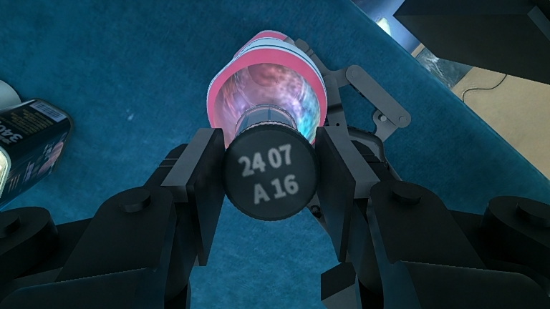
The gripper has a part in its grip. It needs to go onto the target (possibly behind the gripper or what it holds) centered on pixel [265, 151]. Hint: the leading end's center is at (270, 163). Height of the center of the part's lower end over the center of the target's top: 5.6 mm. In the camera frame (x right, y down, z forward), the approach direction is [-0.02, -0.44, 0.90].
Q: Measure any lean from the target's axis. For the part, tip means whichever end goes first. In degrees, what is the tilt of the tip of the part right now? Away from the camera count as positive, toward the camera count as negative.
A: +18°

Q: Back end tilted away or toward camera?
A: toward

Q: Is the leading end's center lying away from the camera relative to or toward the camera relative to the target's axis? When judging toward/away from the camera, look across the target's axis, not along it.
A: away

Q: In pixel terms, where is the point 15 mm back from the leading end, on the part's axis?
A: (270, 172)

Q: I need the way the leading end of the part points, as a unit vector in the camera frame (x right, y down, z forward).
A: [-0.02, -0.15, 0.99]

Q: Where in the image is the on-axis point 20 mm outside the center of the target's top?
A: (265, 179)

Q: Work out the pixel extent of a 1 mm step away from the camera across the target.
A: 2.4

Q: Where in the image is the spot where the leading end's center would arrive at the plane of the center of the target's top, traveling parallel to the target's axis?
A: (270, 156)

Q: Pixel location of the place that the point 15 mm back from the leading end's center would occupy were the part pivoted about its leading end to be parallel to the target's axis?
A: (270, 186)

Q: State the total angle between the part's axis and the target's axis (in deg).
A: 18°
